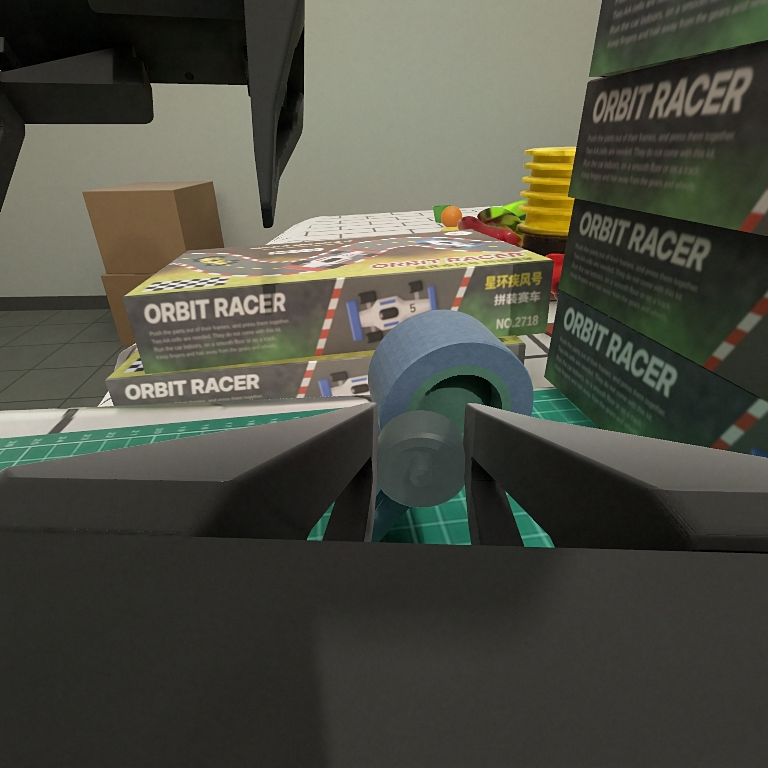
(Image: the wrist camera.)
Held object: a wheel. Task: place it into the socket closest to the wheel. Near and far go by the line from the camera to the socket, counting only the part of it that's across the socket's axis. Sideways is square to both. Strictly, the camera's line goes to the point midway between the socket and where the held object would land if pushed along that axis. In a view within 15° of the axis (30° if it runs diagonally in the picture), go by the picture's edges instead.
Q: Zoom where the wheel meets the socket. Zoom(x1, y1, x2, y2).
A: zoom(290, 280, 590, 580)
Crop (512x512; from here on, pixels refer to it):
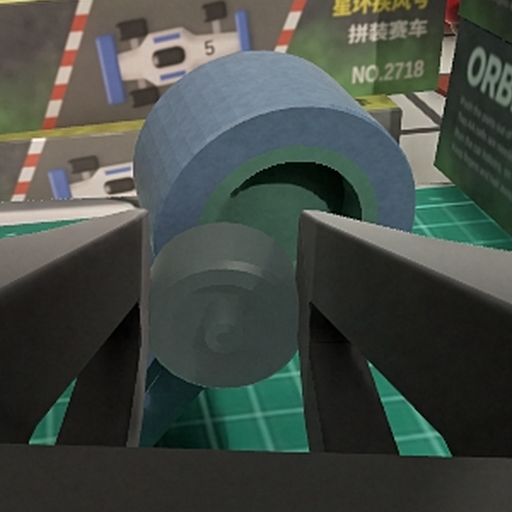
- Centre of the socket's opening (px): (288, 230)
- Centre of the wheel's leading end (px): (222, 283)
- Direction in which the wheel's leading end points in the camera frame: [0.06, -0.45, 0.89]
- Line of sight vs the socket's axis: 36°
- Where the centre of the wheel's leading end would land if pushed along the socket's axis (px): (209, 249)
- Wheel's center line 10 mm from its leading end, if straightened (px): (239, 326)
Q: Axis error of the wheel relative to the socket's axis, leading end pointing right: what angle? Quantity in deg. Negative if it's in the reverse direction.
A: 11
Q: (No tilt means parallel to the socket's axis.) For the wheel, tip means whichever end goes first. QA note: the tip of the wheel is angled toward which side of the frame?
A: Right
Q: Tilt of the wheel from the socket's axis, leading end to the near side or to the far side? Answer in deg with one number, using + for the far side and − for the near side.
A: 6
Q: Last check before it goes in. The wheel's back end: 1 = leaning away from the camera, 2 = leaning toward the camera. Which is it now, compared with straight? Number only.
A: 2
